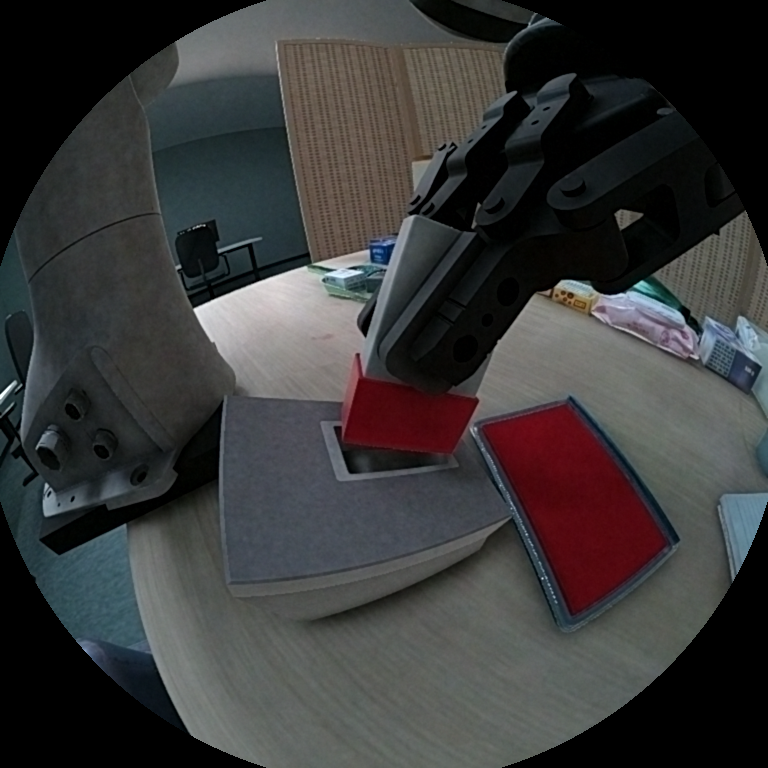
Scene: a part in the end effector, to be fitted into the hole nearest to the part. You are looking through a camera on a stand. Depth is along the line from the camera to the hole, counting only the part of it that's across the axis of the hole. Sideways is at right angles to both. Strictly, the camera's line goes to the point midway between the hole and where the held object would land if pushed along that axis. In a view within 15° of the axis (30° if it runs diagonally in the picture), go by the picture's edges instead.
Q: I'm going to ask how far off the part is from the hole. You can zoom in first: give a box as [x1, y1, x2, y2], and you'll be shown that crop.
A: [310, 320, 500, 510]
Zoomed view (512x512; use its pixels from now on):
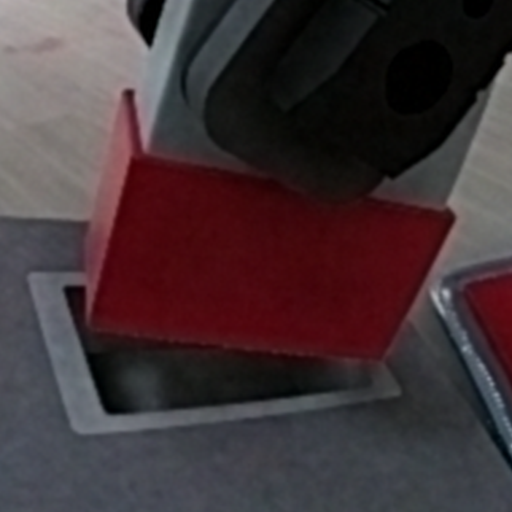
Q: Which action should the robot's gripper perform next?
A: Swing the part's rear end 7 deg right and 4 deg to the near side, pivoting on its leading end. Roll it 16 deg counterclockwise, as seen from its rear end. Move the part 2 mm right and 1 mm to the near side. Then guide it straight in.
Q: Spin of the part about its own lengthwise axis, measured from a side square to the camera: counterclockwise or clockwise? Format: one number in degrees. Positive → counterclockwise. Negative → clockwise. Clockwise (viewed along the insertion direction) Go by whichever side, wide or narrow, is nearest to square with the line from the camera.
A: 23
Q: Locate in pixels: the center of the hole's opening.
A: x=225, y=340
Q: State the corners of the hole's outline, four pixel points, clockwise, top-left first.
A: x=60, y=284, x=311, y=283, x=375, y=386, x=104, y=416
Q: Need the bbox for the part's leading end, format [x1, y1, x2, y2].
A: [84, 239, 385, 363]
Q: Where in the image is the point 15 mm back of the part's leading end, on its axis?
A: x=270, y=202
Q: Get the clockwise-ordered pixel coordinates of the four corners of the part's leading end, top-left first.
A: x=84, y=239, x=343, y=279, x=385, y=363, x=86, y=330
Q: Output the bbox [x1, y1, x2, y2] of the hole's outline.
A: [60, 283, 375, 416]
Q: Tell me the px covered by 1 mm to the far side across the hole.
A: 5.1
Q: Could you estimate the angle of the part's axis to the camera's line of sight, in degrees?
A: 56 deg
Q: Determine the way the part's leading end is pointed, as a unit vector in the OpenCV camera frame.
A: [-0.27, 0.86, 0.43]
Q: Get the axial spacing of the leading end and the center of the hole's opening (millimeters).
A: 5 mm
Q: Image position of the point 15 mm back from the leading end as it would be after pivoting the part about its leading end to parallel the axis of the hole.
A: x=282, y=212
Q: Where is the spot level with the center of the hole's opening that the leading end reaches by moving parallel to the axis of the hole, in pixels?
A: x=217, y=329
